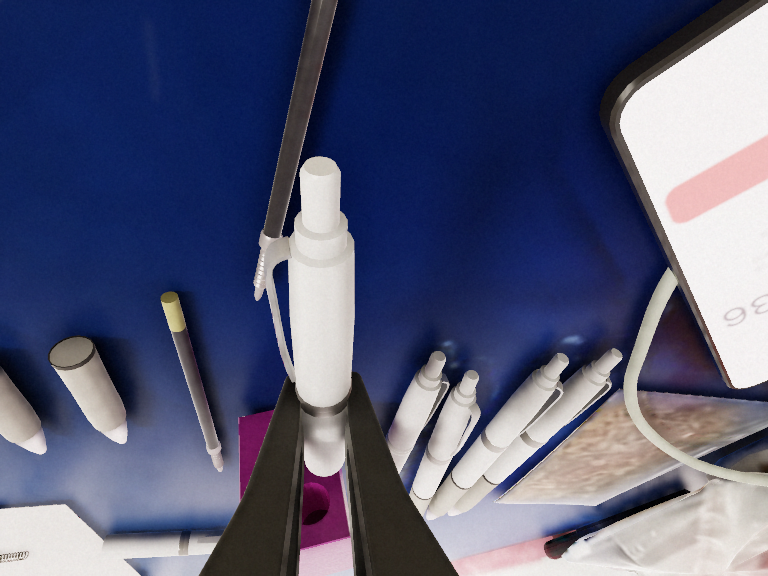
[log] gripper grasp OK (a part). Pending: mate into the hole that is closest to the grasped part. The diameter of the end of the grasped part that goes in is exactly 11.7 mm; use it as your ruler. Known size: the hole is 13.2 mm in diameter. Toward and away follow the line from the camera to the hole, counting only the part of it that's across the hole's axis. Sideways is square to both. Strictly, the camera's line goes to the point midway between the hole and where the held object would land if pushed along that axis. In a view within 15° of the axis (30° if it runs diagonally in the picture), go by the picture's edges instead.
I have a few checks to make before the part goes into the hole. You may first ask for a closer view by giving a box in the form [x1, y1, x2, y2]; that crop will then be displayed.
[210, 300, 460, 550]
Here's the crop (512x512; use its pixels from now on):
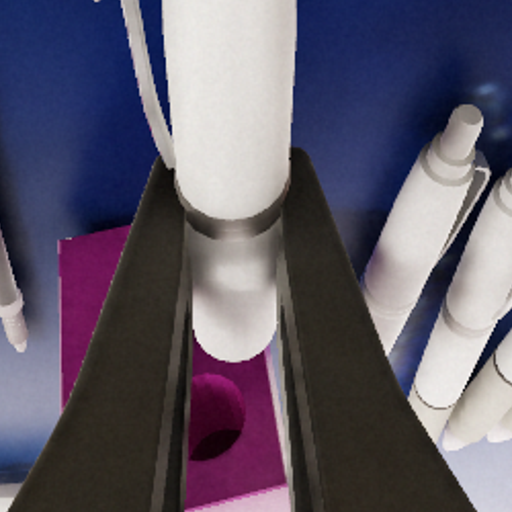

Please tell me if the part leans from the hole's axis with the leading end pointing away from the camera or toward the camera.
away

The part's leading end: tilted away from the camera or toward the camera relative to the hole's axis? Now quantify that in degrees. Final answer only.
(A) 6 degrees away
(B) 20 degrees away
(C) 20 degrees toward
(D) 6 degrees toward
A
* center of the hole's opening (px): (203, 416)
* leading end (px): (235, 319)
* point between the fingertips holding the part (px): (233, 171)
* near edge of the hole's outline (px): (216, 457)
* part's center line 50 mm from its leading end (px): (229, 126)
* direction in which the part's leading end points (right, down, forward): [-0.08, 0.65, 0.76]
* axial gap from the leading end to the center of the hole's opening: 27 mm
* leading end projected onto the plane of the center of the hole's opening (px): (256, 395)
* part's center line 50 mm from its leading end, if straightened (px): (172, 96)
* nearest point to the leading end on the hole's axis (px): (173, 341)
